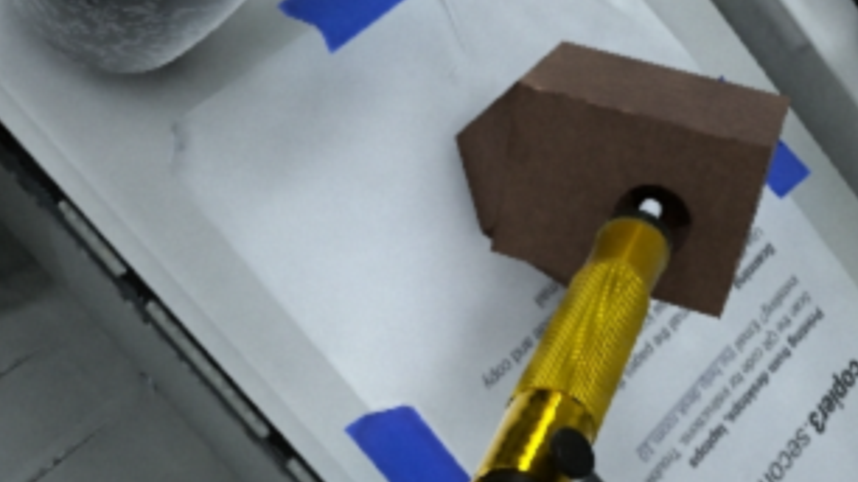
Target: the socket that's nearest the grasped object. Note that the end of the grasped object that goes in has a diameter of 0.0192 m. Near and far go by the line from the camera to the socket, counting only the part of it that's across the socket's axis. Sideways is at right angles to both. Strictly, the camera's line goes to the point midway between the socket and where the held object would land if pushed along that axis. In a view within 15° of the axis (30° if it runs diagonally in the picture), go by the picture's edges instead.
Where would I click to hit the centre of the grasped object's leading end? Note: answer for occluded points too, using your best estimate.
(651, 207)
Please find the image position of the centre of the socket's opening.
(651, 222)
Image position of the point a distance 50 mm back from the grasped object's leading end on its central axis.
(604, 306)
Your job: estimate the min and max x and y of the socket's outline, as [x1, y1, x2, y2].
[612, 184, 691, 259]
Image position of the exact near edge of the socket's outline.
(670, 190)
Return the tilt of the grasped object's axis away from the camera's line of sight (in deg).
31°
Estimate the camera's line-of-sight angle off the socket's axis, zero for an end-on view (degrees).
25°
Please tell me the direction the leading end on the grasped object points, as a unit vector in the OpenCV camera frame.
[0.33, -0.59, 0.74]
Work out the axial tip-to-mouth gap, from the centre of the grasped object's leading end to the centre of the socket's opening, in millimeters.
9.8 mm
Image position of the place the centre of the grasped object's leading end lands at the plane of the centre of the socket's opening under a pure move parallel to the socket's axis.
(658, 194)
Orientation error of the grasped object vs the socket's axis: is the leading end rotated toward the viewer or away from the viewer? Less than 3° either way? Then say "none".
Toward
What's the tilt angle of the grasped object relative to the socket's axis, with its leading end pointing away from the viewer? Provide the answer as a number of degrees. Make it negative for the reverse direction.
-6
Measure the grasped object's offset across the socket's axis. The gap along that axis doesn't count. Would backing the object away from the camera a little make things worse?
No
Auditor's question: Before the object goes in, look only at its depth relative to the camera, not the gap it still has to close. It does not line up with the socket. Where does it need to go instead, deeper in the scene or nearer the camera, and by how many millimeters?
Deeper in the scene, 8.5 mm
